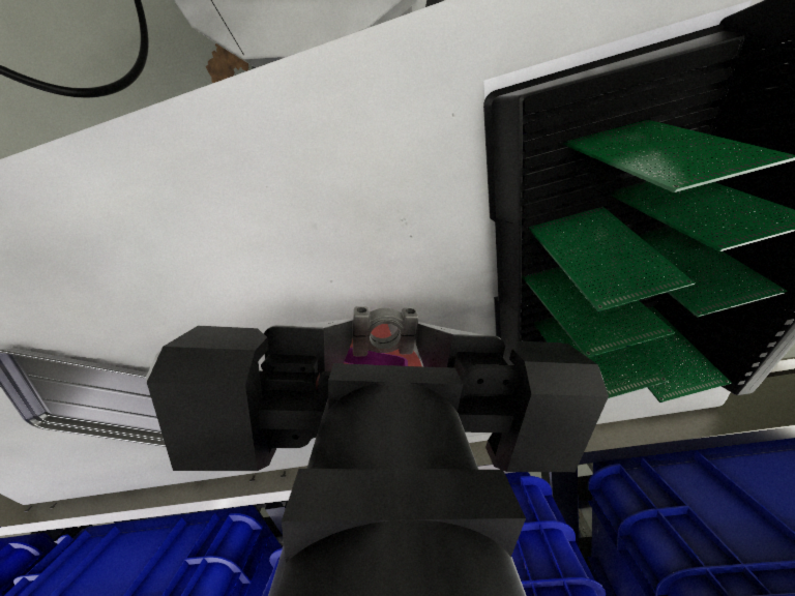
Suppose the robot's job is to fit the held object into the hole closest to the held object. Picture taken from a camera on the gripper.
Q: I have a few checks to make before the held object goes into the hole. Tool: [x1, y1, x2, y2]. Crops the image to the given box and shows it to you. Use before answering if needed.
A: [330, 300, 450, 420]
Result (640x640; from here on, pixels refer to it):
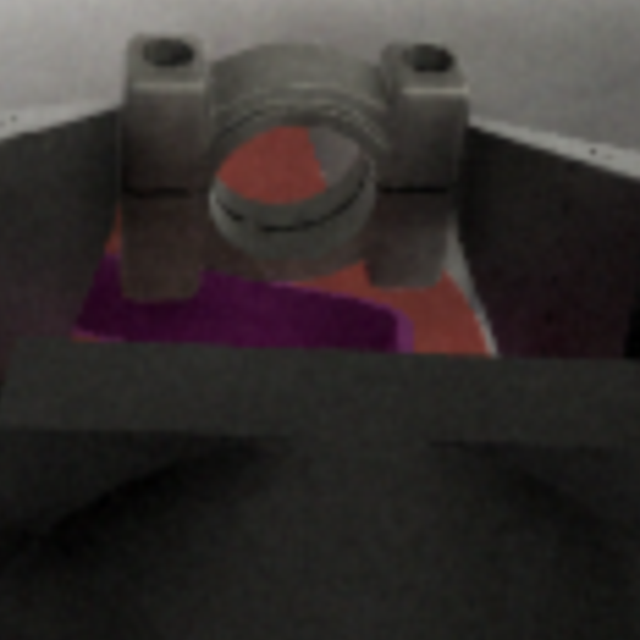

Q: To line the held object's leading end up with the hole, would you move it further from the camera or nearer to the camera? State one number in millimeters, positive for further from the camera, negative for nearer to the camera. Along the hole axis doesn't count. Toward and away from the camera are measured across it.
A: 5.2

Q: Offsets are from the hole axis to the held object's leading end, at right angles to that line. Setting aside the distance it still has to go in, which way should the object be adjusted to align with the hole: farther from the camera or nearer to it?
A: Farther

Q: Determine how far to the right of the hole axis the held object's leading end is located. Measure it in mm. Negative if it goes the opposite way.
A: 3.3

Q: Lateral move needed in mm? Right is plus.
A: -3.3 mm

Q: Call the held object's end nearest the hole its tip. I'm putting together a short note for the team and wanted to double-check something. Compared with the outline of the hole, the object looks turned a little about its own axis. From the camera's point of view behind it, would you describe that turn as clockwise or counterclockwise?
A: Counterclockwise

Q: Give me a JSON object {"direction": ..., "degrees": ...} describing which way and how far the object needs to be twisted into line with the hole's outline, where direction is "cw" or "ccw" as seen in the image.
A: {"direction": "cw", "degrees": 8}

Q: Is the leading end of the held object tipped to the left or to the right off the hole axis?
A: right

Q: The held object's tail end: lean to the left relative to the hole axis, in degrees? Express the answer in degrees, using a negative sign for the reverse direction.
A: 9

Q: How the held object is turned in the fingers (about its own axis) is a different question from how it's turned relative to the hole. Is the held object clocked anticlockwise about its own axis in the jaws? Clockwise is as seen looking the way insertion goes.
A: yes

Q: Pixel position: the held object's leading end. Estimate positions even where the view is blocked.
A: (278, 272)

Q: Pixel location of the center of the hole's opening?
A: (243, 318)

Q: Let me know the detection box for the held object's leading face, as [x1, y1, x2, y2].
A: [120, 241, 437, 307]

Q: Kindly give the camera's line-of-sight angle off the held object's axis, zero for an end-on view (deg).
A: 50

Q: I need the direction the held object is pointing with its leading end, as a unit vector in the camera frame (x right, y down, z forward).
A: [-0.10, 0.88, 0.46]

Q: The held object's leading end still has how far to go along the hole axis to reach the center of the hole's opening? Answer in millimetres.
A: 15.6 mm

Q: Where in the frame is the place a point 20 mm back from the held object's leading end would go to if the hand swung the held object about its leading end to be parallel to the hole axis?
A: (309, 170)

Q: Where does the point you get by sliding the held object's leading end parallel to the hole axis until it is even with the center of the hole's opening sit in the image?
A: (256, 345)

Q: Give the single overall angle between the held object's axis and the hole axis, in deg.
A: 9
